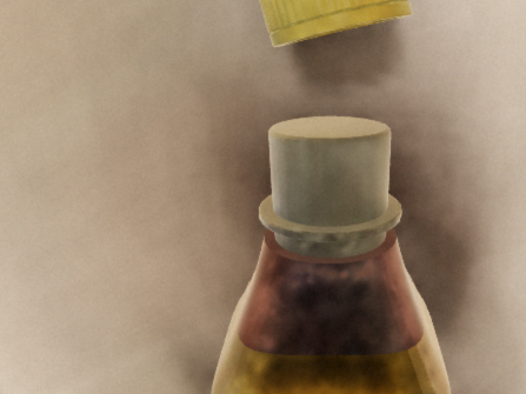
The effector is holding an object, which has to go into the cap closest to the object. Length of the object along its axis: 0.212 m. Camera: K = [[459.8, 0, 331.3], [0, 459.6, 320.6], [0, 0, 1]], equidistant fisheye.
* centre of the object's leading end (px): [329, 125]
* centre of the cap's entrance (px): [342, 29]
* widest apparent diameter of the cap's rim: 122 px
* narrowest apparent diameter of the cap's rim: 3 px
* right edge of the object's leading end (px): [390, 126]
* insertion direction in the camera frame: [-0.25, -0.80, -0.55]
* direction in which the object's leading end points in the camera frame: [0.00, -0.81, -0.58]
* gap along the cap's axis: 19.4 mm
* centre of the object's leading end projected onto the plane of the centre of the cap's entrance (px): [304, 38]
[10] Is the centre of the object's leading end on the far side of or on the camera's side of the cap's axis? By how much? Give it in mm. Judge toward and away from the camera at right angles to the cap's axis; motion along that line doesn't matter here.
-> Hard to tell from this view: somewhere between 16.0 mm to the camera's side and 9.0 mm to the far side. I'd look again from closer, or from another side.
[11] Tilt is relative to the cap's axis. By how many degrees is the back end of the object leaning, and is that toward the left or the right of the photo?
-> 14°, toward the left.
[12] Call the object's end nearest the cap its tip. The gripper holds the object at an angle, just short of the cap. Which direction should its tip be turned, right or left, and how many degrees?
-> Left, 14 degrees
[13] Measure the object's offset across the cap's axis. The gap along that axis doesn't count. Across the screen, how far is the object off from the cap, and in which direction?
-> 7.9 mm to the left
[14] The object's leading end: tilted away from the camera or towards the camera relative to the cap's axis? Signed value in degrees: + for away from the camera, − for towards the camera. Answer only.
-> -1
